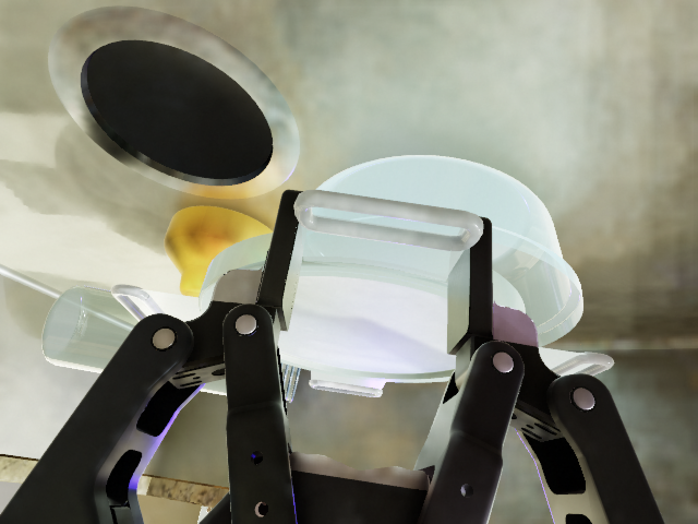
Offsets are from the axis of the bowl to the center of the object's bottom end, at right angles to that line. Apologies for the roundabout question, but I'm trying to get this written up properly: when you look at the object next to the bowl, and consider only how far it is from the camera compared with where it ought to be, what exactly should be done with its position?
Move it closer to the camera
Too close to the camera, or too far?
Too far.
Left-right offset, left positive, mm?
26 mm
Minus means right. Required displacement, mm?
-26 mm
